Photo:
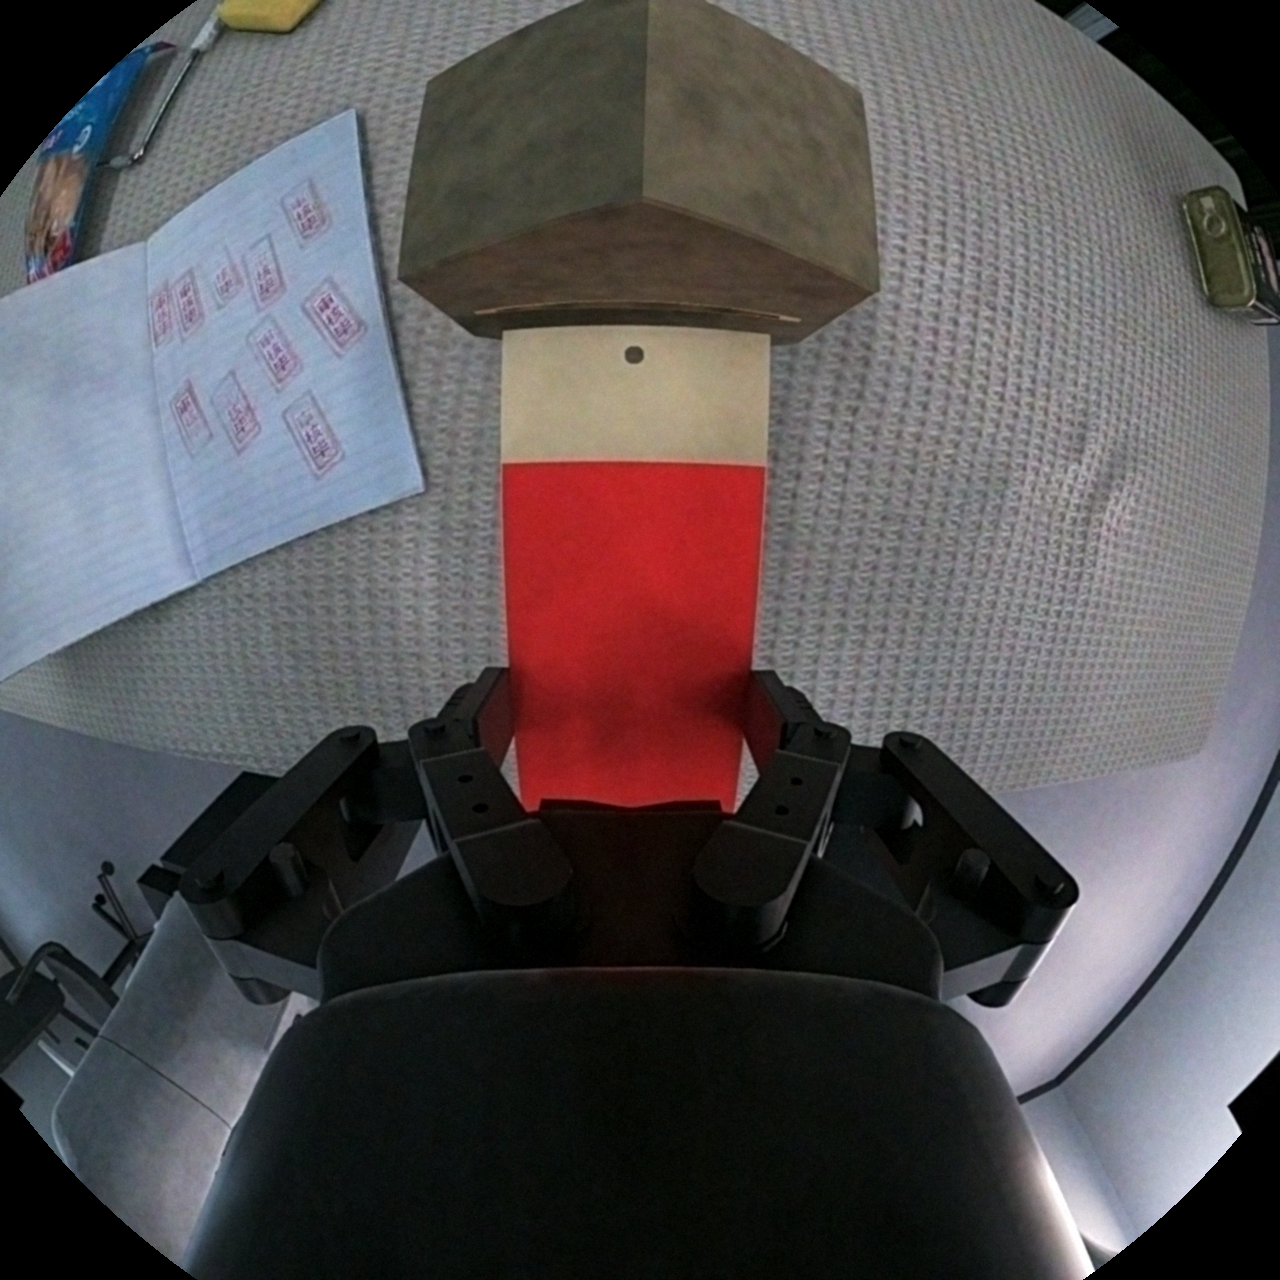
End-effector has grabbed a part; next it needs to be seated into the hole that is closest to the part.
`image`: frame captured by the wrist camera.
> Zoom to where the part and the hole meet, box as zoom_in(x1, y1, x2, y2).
zoom_in(250, 90, 1040, 880)
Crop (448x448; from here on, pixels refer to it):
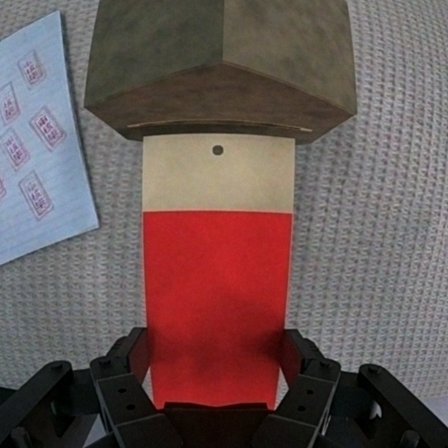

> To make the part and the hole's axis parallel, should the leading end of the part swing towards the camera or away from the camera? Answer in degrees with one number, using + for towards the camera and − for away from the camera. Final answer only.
0
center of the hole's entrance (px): (219, 121)
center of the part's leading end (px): (219, 133)
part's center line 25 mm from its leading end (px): (218, 186)
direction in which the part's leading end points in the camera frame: [0.02, -0.95, -0.32]
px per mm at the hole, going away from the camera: 0.6
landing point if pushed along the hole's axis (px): (219, 122)
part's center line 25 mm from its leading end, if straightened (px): (218, 186)
